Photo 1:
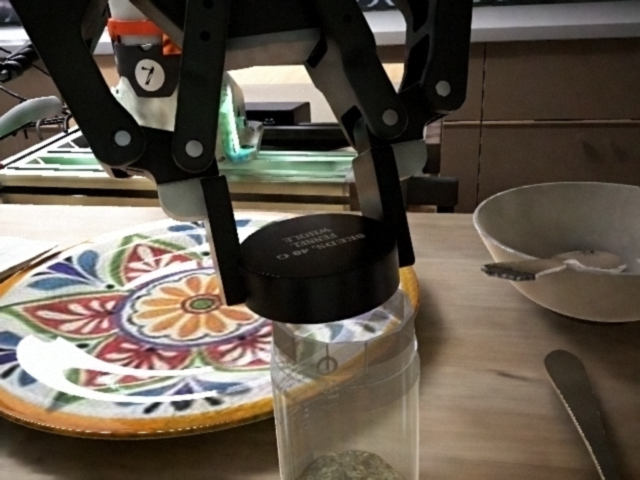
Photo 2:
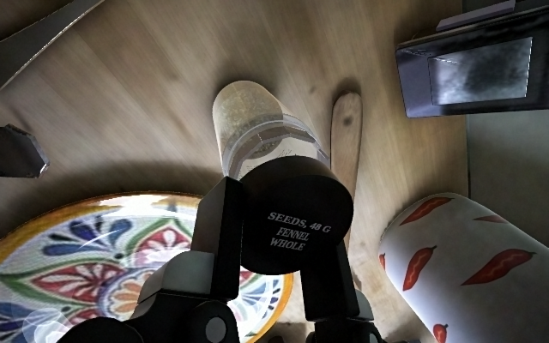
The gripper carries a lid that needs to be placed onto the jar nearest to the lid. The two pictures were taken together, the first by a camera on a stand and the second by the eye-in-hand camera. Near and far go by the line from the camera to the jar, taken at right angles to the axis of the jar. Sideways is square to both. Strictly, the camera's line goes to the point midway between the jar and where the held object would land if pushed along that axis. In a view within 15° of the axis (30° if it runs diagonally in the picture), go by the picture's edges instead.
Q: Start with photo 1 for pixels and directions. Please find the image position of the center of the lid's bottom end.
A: [320, 283]

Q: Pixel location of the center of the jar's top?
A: [342, 306]

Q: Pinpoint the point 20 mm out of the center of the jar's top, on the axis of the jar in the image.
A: [339, 243]

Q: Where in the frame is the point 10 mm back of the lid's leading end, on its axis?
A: [316, 252]

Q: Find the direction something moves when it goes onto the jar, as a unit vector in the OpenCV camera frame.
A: [0.05, 0.92, 0.39]

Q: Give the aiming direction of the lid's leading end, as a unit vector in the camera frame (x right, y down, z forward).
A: [0.10, 0.92, 0.39]

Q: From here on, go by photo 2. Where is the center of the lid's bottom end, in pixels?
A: [283, 208]

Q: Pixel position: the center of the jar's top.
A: [283, 183]

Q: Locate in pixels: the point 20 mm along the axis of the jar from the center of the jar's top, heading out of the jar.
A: [301, 214]

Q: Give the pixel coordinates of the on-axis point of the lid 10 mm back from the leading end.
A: [292, 225]

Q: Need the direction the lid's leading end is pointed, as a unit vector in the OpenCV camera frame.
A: [-0.29, -0.51, 0.81]

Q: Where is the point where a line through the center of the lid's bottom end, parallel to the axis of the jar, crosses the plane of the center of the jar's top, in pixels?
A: [280, 201]

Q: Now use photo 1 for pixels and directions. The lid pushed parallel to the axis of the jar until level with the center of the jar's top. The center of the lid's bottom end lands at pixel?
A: [321, 297]

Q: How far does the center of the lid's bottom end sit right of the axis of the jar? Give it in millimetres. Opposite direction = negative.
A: -6.1

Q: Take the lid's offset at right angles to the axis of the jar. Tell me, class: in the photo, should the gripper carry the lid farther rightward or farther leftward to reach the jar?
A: It should carry it farther rightward.

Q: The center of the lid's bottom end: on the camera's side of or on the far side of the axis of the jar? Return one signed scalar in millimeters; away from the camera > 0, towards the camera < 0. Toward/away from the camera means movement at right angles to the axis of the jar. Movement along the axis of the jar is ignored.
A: 6.4

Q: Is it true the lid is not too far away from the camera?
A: No

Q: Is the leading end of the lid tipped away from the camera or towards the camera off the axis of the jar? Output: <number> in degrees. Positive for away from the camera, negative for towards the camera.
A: 0

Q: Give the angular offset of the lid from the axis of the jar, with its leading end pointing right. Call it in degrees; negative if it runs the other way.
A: 3

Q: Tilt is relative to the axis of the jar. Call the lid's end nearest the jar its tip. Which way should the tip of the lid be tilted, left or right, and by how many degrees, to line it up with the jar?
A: Left, 3 degrees

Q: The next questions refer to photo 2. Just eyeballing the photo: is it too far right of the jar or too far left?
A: It's too far left.

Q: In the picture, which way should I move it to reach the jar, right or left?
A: right
